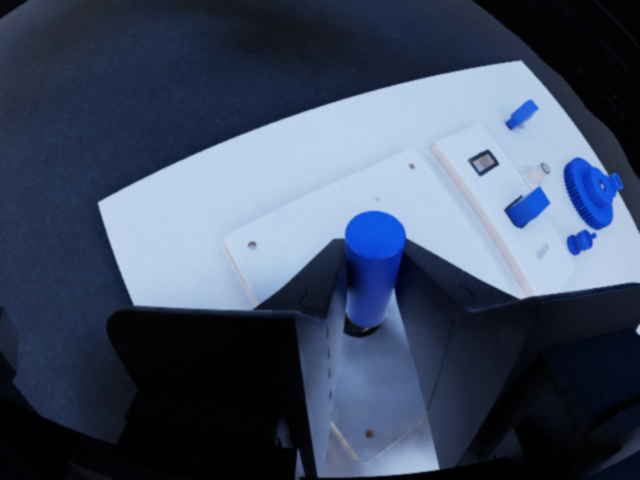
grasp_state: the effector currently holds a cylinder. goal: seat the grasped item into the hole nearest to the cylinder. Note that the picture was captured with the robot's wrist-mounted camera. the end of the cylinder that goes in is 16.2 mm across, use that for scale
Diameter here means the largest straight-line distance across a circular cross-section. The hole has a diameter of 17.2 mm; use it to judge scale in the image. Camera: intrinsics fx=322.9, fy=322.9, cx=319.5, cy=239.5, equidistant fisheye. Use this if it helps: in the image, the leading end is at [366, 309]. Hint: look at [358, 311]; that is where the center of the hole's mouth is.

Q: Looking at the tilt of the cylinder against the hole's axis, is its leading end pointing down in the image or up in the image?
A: Down
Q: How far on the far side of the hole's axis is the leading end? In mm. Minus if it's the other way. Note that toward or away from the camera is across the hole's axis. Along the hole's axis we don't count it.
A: 1.6
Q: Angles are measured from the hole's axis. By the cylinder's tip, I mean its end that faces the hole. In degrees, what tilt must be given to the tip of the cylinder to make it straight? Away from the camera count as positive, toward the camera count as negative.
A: -8°
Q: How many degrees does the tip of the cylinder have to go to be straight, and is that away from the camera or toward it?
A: 8°, toward the camera
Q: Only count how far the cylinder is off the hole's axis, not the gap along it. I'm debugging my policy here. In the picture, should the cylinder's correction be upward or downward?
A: Upward
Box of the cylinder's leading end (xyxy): [346, 291, 386, 328]
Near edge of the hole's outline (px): [339, 318]
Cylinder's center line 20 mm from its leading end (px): [369, 286]
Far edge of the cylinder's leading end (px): [384, 301]
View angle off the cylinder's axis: 24°
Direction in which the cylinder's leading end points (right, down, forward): [0.08, 0.59, 0.80]
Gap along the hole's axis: 4.7 mm
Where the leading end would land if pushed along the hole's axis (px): [362, 311]
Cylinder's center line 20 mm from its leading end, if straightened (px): [385, 301]
